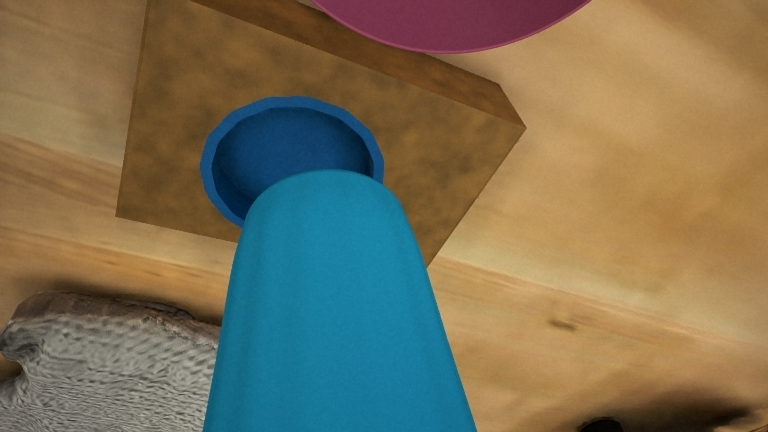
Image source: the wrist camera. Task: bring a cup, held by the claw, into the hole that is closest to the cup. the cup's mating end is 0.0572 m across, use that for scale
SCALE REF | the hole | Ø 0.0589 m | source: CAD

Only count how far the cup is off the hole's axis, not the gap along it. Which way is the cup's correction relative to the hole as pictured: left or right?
Left
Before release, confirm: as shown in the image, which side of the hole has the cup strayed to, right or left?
Right
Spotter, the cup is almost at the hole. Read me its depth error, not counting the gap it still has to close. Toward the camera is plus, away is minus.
-2.2 mm
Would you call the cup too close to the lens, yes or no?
No
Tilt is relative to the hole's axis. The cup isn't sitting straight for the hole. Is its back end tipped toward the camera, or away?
Away
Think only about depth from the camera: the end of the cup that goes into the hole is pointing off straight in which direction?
Toward the camera
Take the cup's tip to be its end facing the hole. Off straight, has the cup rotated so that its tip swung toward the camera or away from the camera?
Toward the camera
